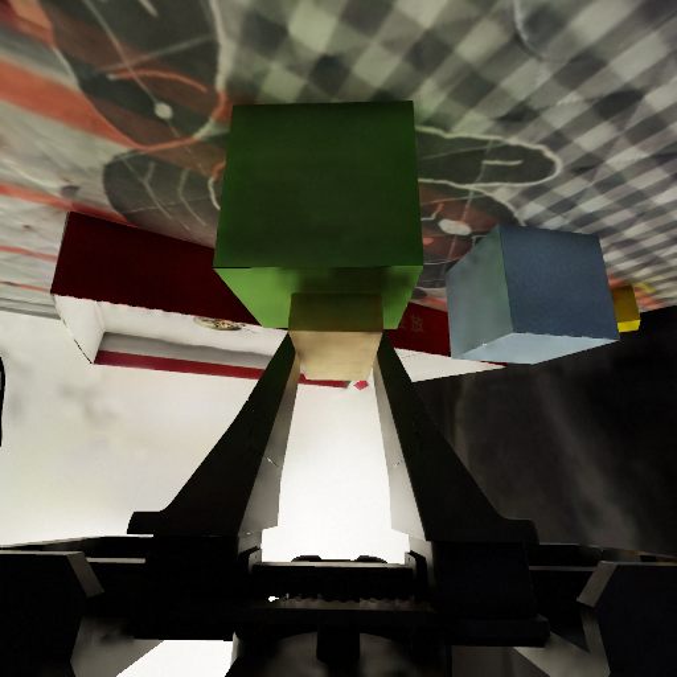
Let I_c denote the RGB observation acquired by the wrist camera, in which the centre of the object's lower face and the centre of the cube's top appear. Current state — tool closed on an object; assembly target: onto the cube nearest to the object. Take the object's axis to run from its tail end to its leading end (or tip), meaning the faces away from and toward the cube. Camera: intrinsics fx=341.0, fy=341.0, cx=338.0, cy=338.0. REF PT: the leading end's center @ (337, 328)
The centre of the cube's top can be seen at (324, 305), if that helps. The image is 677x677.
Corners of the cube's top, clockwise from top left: (210, 267), (425, 266), (397, 329), (262, 329)
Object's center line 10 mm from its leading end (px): (336, 352)
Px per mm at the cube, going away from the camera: 1.0
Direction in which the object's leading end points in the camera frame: [0.02, -0.93, 0.36]
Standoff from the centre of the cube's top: 0.0044 m
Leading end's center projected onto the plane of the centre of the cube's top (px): (337, 318)
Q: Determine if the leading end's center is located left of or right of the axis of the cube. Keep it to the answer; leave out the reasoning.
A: Right
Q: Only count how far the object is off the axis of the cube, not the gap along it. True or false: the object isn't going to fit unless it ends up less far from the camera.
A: True
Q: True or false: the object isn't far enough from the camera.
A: False
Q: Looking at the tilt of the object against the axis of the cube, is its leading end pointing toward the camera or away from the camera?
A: Away
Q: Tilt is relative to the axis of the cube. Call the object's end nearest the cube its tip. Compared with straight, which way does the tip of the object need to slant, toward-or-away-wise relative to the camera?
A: Toward the camera
